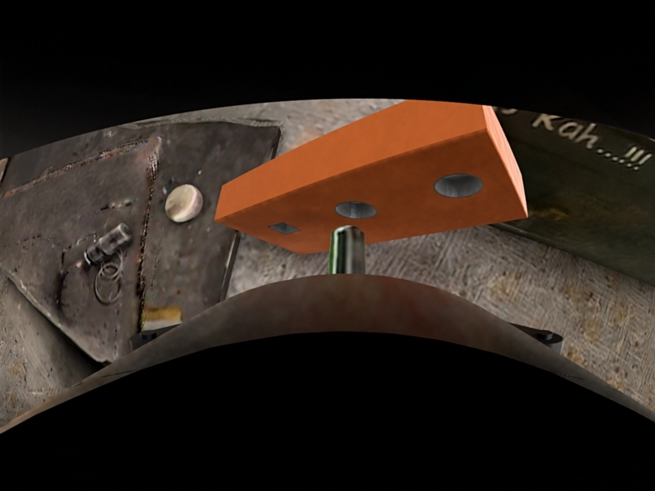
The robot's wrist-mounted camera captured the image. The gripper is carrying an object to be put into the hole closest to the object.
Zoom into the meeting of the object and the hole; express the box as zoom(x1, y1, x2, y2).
zoom(290, 170, 410, 290)
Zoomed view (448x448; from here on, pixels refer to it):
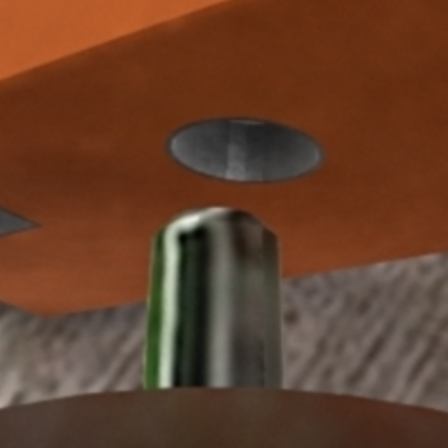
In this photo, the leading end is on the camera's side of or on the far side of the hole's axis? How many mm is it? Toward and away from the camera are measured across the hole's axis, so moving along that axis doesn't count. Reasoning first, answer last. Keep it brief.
Leading end at (215, 222), hole at (244, 152)
Gap along the axis ≈ 12.9 mm
Pushed straight in, it lands at (221, 146)
Its miss has a component of 4.2 px towards the camera
Scale that way ≈ 2.57 px/mm
Offset = 4.2 / 2.57 = 1.6 mm
=> 1.6 mm to the camera's side
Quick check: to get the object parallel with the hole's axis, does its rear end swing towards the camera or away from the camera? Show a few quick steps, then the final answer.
If it were straight, the object would be seen about 69° from end-on
It's seen about 71° from end-on
Its rear end leans 71 - 69 = 2° away from the camera, so its leading end points towards the camera
=> Towards
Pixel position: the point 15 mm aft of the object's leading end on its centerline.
(214, 316)
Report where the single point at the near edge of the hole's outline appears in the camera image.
(248, 120)
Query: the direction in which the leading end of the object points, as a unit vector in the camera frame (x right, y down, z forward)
[0.03, -0.96, 0.27]
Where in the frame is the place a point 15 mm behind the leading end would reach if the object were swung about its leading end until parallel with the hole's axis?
(207, 315)
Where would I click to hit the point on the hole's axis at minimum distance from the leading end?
(239, 227)
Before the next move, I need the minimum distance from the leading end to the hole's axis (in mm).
4.1
